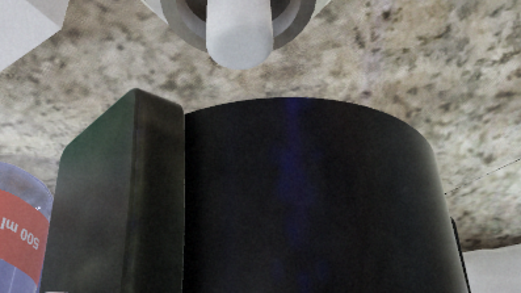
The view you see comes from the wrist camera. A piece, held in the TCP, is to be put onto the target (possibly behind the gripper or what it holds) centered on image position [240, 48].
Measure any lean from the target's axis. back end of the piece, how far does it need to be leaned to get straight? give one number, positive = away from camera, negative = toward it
-10°
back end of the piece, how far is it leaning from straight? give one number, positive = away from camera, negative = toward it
+10°
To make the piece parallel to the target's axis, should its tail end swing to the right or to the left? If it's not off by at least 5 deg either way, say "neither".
neither
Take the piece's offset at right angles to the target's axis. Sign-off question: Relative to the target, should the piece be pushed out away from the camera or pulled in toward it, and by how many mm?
In toward the camera, 8.4 mm
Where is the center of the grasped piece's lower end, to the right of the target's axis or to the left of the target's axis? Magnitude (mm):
Right, 4.2 mm
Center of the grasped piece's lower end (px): [272, 187]
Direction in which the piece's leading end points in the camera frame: [-0.05, -0.79, 0.61]
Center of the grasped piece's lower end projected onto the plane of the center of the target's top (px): [264, 81]
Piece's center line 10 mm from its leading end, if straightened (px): [275, 242]
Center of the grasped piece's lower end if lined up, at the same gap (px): [243, 154]
